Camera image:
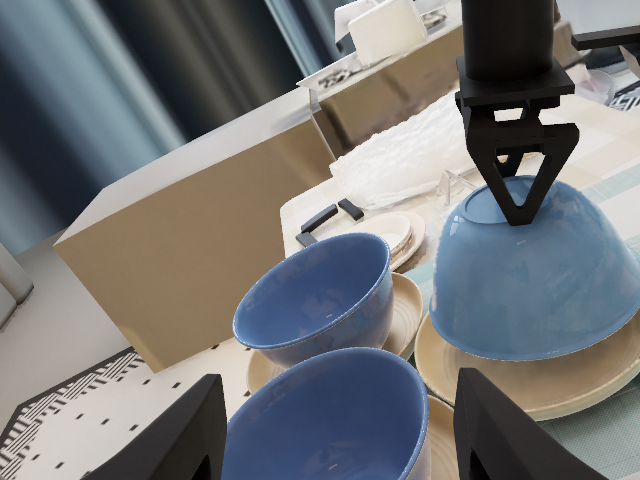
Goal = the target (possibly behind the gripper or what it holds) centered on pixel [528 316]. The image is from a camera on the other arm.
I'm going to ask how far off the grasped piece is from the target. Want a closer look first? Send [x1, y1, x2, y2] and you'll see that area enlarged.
[250, 80, 640, 470]
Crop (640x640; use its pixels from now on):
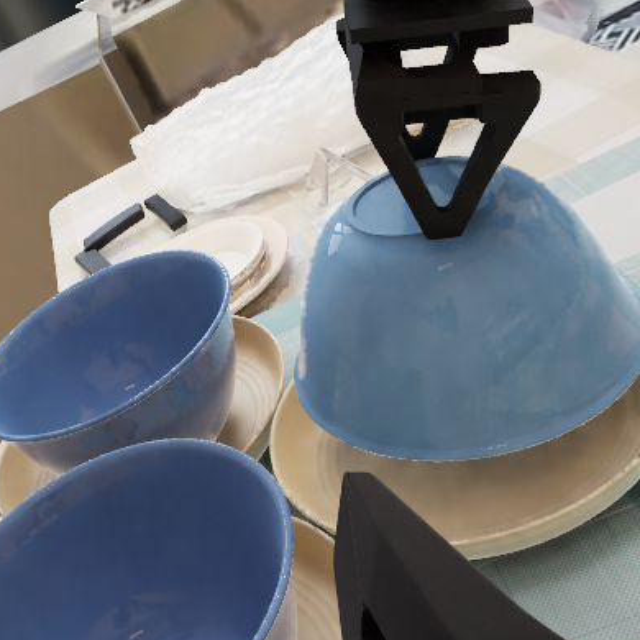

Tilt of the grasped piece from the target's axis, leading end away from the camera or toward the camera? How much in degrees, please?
away, 1 degree

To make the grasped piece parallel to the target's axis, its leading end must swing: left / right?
right

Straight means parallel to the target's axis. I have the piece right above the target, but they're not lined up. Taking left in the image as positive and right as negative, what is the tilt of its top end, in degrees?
-6°

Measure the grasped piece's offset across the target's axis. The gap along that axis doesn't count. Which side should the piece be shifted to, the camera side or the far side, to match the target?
The camera side, 17.5 mm.

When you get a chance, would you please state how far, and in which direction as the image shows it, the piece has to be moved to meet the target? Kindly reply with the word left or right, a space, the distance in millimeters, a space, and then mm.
left 10.3 mm
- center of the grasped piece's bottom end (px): (460, 343)
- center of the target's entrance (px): (456, 388)
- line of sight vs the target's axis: 52 degrees
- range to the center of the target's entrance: 51.7 cm
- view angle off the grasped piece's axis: 54 degrees
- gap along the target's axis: 11.7 mm
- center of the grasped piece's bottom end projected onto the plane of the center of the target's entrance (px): (468, 361)
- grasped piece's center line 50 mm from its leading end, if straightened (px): (427, 264)
